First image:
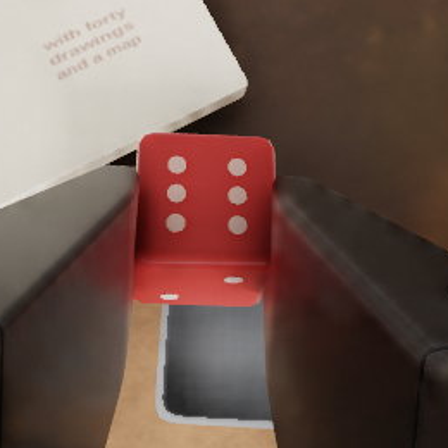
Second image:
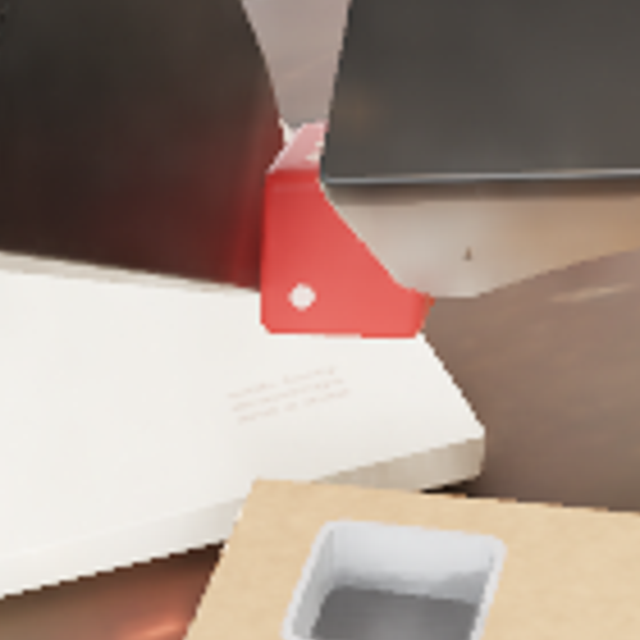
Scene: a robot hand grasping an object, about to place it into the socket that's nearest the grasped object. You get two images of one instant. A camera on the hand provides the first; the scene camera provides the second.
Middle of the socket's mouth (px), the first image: (230, 349)
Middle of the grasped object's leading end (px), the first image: (196, 244)
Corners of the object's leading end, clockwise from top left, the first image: (135, 181), (258, 186), (261, 311), (129, 306)
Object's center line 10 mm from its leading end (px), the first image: (203, 210)
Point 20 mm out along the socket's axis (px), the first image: (247, 338)
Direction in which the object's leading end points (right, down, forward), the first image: [-0.07, 0.55, 0.83]
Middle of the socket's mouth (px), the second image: (393, 589)
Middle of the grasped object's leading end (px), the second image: (352, 309)
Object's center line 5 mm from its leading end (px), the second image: (356, 253)
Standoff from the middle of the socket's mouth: 25 mm
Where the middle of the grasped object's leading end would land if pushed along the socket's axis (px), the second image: (349, 521)
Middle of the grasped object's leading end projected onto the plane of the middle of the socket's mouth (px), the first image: (184, 273)
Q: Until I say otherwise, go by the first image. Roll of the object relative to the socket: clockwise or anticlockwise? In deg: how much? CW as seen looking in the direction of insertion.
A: 2° anticlockwise
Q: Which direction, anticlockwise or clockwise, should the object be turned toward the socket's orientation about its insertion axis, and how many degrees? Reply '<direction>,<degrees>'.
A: clockwise,2
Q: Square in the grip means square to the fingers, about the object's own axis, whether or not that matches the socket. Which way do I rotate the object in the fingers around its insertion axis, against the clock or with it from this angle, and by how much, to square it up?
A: With the clock, 2°
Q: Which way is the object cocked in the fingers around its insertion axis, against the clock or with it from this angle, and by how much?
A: Against the clock, 2°
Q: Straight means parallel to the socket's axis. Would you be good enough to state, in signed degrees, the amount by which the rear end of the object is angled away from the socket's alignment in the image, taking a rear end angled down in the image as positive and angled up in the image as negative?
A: -11°
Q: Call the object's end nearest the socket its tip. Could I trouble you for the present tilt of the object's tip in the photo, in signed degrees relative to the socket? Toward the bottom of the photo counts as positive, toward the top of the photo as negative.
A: +11°
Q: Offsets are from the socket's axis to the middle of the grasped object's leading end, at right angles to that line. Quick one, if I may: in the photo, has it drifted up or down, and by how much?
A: Up, 9 mm
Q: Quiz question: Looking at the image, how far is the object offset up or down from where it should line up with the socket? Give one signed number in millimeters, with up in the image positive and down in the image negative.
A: +9 mm
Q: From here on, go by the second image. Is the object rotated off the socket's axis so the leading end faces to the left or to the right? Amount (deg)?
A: 2° left
